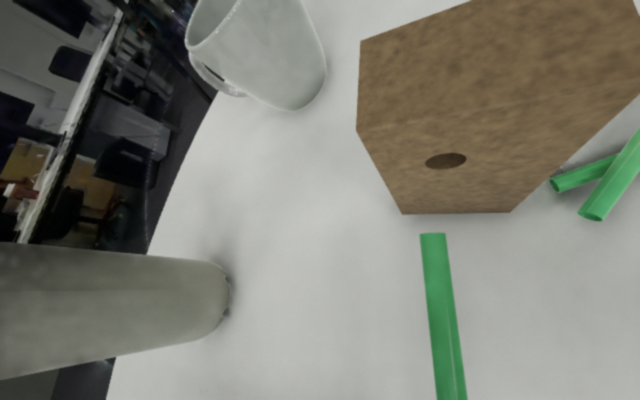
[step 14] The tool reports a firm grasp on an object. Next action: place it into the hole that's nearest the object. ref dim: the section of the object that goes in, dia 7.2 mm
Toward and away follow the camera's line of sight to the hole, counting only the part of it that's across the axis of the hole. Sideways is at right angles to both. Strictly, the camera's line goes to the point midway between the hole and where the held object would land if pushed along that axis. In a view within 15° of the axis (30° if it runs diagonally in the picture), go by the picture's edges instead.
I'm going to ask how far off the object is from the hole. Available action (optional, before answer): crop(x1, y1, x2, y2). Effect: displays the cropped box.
crop(320, 120, 550, 350)
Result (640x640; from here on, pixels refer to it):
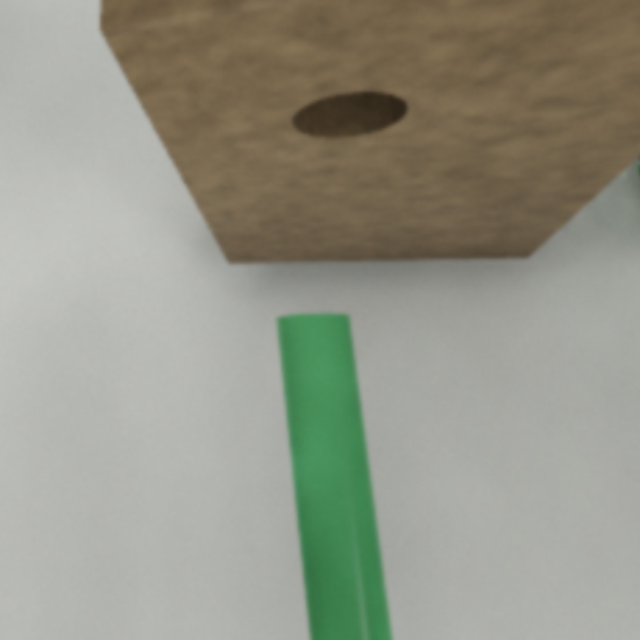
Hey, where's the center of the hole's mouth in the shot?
(348, 116)
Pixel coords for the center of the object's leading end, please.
(311, 317)
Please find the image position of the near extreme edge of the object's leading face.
(310, 313)
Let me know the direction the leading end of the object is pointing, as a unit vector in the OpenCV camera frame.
[0.00, -0.97, 0.25]
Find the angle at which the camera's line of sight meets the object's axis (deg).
84°
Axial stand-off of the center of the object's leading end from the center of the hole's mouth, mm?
22 mm
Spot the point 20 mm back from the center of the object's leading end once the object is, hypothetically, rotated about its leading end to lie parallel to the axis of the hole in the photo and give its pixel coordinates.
(322, 518)
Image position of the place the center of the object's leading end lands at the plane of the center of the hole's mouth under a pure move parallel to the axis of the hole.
(302, 130)
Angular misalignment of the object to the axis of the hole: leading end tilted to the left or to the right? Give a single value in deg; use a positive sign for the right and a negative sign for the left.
-4
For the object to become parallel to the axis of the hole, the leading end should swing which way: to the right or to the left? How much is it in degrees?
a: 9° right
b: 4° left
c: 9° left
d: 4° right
d
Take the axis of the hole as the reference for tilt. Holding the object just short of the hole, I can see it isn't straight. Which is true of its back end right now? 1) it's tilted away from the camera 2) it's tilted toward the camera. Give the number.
1
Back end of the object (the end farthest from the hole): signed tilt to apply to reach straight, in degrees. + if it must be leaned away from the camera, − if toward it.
-4°
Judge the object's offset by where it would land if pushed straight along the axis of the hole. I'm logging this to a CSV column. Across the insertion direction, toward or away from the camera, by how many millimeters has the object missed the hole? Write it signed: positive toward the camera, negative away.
-2
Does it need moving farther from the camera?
No.
